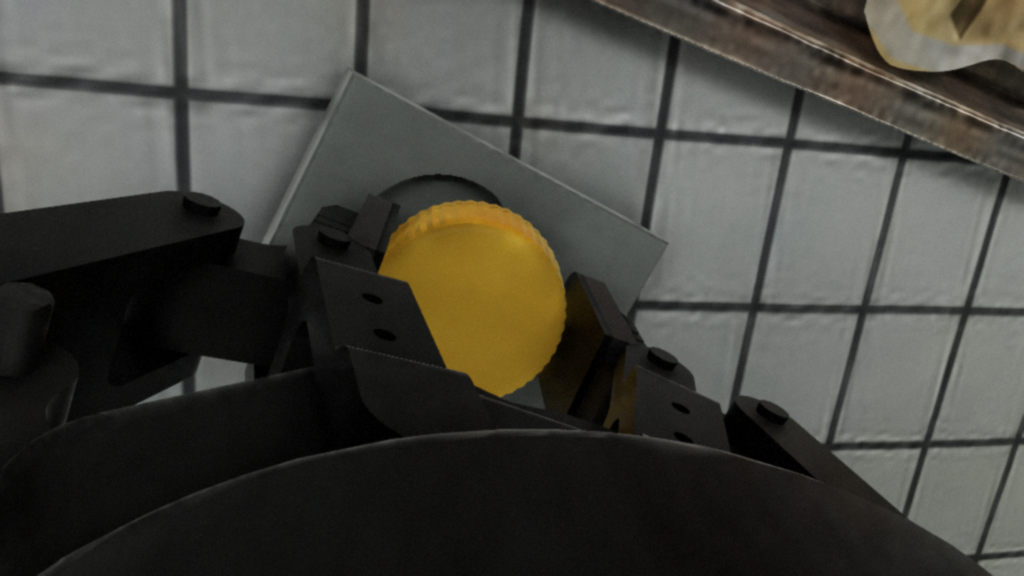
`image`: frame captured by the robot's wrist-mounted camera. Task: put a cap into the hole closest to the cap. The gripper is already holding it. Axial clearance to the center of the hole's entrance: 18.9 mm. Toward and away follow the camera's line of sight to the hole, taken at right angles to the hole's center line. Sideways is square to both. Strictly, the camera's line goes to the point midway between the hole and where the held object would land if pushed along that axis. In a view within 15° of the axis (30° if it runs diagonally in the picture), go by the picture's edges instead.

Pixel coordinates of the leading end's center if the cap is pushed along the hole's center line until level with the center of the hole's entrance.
(450, 265)

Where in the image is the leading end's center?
(466, 292)

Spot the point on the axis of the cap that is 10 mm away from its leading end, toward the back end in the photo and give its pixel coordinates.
(467, 310)

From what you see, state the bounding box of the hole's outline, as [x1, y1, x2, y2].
[342, 174, 523, 348]

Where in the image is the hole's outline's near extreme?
(390, 186)

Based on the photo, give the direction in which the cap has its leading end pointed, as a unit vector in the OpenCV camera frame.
[-0.07, -0.34, 0.94]

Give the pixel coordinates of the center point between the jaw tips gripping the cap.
(470, 289)

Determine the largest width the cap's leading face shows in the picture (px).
191 px

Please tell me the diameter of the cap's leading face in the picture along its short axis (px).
178 px

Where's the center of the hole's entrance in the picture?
(435, 264)

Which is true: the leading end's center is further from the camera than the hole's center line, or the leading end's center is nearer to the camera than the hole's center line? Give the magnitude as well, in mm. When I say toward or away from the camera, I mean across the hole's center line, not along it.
Further, 2.0 mm

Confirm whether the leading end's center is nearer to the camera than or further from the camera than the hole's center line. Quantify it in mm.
Further, 2.0 mm

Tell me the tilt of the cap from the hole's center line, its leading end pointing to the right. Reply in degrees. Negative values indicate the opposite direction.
9.3

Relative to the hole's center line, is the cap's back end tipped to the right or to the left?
Left

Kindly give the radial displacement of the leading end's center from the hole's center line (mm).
3.4 mm
